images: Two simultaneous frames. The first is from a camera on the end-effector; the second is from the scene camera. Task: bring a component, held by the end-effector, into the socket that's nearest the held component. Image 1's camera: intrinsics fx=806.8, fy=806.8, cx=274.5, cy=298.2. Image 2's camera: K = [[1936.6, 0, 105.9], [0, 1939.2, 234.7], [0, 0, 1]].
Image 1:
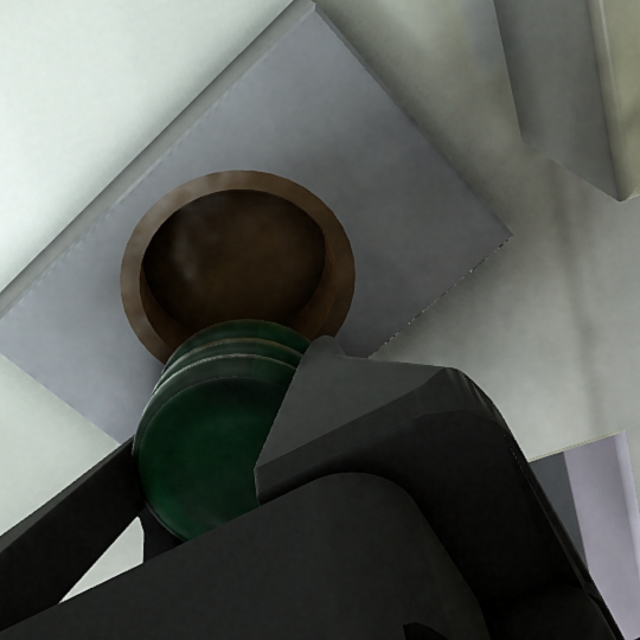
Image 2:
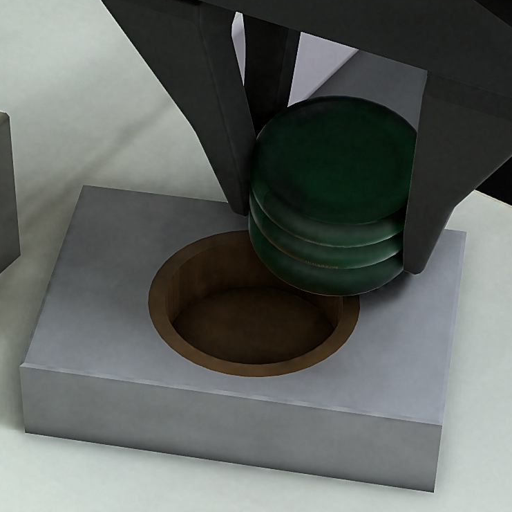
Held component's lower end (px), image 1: (250, 404)
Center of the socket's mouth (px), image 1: (239, 284)
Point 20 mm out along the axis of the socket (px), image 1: (247, 335)
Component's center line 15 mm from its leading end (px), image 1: (243, 445)
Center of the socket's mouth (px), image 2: (253, 300)
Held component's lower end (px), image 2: (332, 230)
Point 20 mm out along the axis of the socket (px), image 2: (255, 226)
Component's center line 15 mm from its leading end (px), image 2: (338, 183)
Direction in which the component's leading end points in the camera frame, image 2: [0.02, 0.62, 0.79]
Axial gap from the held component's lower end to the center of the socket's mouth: 7.0 mm
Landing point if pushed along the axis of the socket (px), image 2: (331, 255)
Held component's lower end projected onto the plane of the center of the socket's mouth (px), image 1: (247, 384)
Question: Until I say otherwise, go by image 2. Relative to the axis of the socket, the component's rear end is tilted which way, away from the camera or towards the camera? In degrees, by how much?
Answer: Towards, 9.9°
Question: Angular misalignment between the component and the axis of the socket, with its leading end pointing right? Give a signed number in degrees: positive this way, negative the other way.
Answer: -1.8
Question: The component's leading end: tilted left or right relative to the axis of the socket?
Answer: Left
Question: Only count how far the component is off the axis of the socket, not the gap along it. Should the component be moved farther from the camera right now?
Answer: No
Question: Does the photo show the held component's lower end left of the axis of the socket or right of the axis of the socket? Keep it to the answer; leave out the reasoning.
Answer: Right
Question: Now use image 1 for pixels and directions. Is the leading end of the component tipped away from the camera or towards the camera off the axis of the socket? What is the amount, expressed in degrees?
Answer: Away, 6.1°
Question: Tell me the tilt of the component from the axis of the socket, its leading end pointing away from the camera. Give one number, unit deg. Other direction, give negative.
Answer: 6.1
